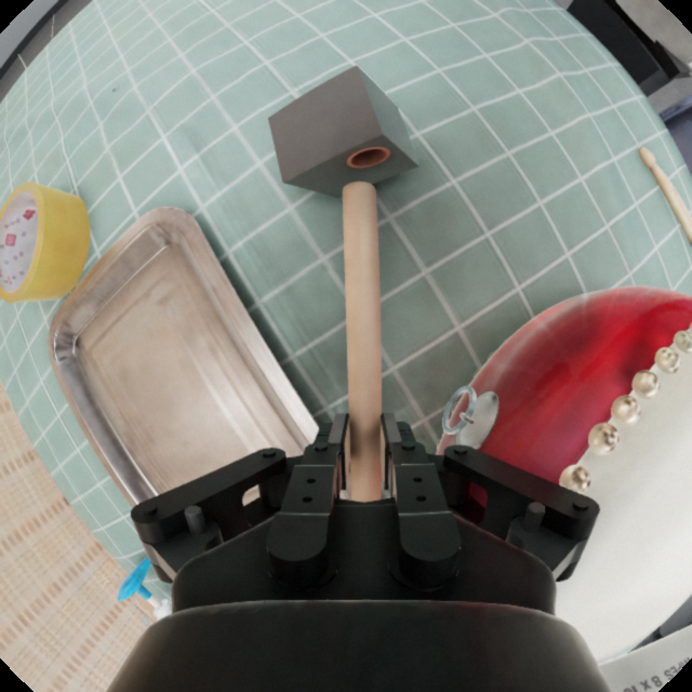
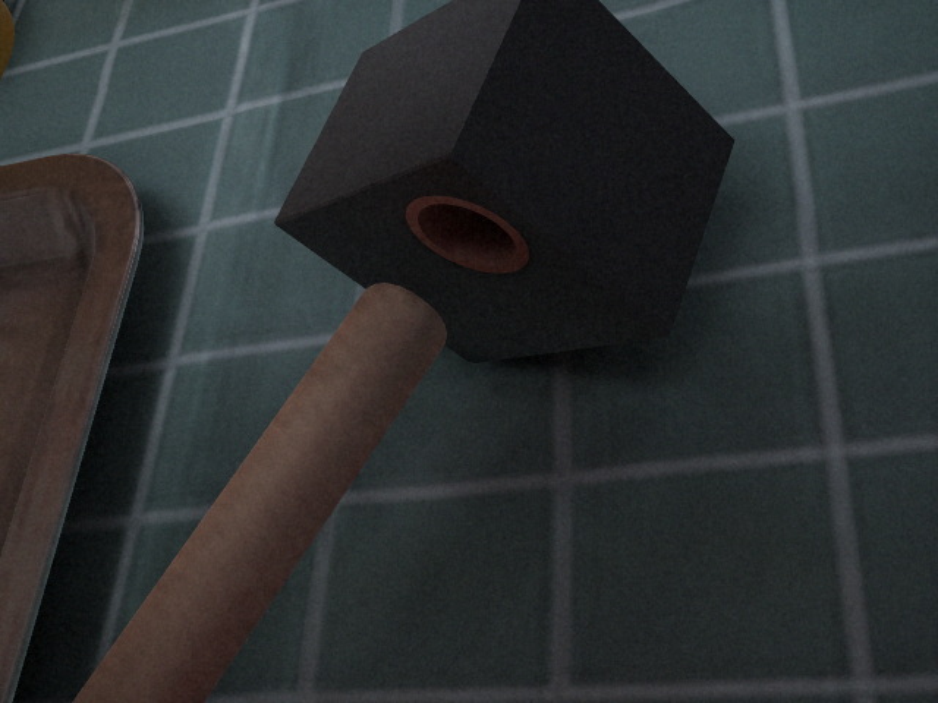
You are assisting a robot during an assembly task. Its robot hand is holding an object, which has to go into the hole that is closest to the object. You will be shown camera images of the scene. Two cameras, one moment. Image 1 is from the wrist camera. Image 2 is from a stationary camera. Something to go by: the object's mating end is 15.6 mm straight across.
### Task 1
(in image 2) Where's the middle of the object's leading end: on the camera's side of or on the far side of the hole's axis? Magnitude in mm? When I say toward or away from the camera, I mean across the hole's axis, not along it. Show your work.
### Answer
Image 2: leading end at (414,304), hole at (466,236)
Image 1: leading end at (358,185), hole at (368,157)
Let g be the gap along the axis, d the offset away from image 2's camera, and s the offset to the right in image 2
s ≈ -3.3 mm
In image 2 it looks 13.5 mm out along the axis: 0.89 g + 0.46 d + 0.01 s = 13.5
In image 1 it looks -8.2 mm across the axis (right is positive): -0.67 d + 0.75 s = -8.2
Solving: g = 10.8 mm, d = 8.5 mm
=> 8.5 mm to the far side
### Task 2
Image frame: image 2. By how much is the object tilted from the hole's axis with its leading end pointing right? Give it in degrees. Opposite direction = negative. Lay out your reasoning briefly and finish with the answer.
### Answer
Leading end at (414,304)
50 mm back along its center line: (232,568)
If it were straight, that would be at (285,594)
The difference has a component of 60.6 px left
At about 6.82 px/mm, that's 60.6 / 6.82 = 8.9 mm
Its back end leans asin(8.9 / 50) = 10° that way, so its leading end points right
=> 10
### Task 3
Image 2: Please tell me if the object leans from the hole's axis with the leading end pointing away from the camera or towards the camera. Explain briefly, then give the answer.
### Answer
If it were straight, the object would be seen about 67° from end-on
It's seen about 74° from end-on
Its back end leans 74 - 67 = 7° away from the camera, so its leading end points towards the camera
=> Towards
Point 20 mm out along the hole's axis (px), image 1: (380,195)
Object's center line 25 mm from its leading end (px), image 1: (360,235)
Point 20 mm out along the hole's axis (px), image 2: (420,343)
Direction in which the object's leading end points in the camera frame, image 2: [0.53, -0.80, 0.27]
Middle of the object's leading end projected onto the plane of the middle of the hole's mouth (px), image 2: (438,249)
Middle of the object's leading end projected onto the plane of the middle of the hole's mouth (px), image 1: (353,165)
